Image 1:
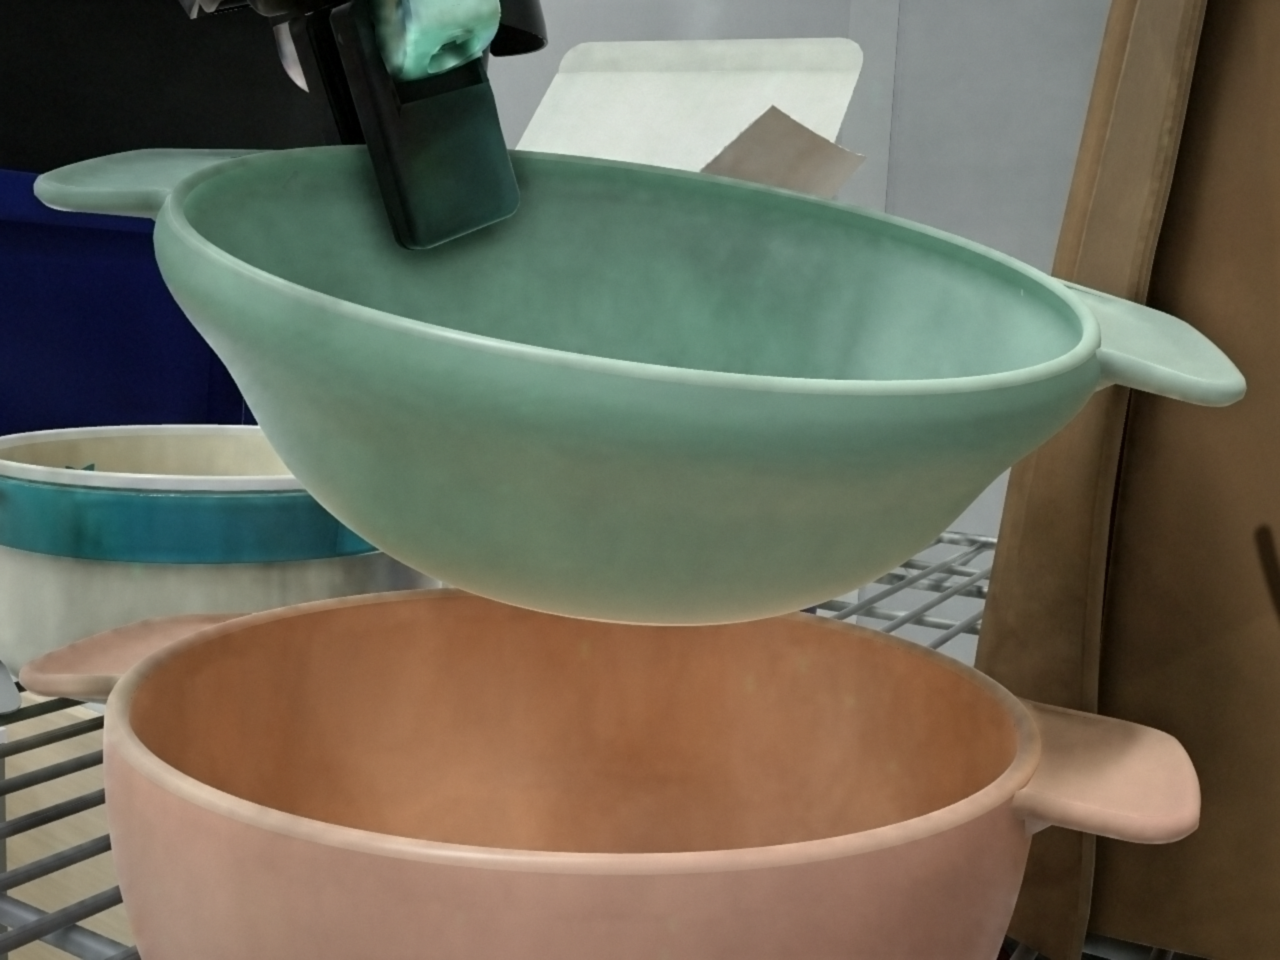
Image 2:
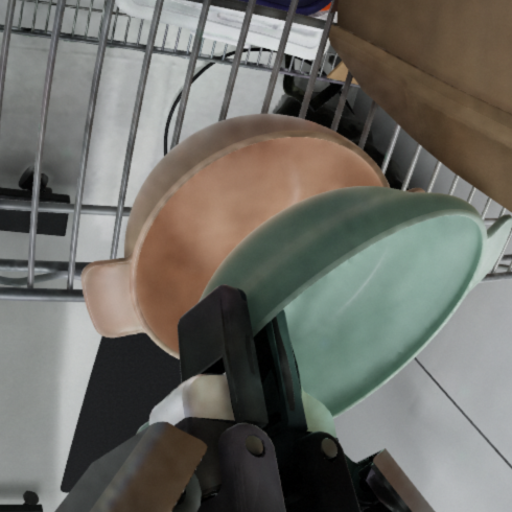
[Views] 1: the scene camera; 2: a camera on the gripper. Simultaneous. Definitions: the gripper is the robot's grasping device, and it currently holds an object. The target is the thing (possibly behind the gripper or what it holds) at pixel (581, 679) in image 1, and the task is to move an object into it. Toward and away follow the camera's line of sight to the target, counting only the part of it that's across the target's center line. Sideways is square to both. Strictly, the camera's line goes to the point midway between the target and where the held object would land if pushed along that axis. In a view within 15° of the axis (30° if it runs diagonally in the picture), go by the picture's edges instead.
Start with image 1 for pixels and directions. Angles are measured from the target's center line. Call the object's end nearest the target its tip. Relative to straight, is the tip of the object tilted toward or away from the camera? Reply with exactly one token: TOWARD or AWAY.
AWAY

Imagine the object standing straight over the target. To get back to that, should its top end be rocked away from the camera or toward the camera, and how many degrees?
Away from the camera, 15 degrees.

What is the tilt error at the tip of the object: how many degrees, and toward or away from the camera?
15° away from the camera

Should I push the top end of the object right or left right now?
Left

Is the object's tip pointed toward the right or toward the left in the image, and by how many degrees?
Toward the left, 5°

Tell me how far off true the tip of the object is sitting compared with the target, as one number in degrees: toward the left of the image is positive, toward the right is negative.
5°

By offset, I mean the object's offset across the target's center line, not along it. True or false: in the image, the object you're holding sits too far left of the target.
False

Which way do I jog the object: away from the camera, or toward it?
toward
